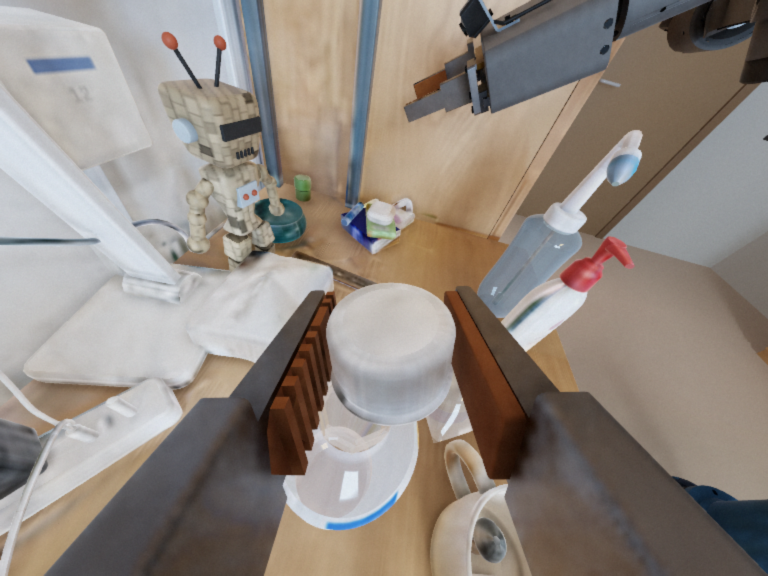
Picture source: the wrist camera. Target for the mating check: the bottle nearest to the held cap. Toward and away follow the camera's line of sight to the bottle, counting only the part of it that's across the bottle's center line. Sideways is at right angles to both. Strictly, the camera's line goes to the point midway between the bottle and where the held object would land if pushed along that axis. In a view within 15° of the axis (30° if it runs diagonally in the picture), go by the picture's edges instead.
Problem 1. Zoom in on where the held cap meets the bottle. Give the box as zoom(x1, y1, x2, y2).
zoom(280, 280, 520, 520)
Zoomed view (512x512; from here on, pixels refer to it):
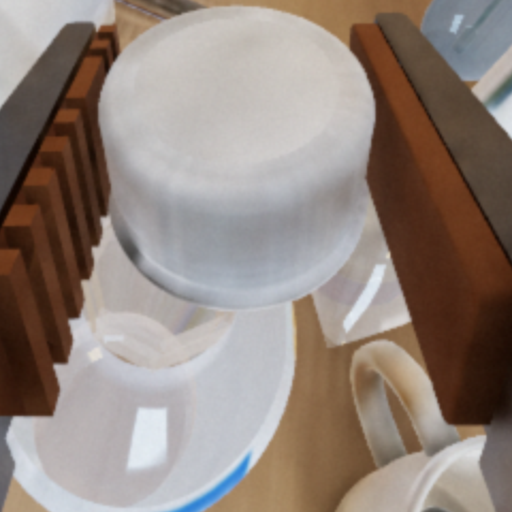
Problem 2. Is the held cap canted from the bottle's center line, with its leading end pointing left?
No
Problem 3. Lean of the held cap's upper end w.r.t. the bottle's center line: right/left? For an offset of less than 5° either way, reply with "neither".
Left
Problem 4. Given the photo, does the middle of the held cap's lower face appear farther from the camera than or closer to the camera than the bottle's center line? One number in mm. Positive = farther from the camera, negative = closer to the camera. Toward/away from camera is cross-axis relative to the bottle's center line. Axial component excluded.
4.4
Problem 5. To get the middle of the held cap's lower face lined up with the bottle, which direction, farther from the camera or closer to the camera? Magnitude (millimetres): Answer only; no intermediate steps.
Closer, 4.4 mm
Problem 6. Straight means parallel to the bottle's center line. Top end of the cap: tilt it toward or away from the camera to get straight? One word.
toward
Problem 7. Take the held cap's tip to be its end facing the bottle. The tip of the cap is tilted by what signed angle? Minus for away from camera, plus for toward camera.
+5°
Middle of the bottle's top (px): (169,251)
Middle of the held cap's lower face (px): (236,181)
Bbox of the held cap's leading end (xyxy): [109, 91, 366, 314]
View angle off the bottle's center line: 19°
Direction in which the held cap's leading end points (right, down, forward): [0.02, 0.80, 0.61]
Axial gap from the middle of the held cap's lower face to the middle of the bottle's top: 18.0 mm
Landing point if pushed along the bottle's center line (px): (210,236)
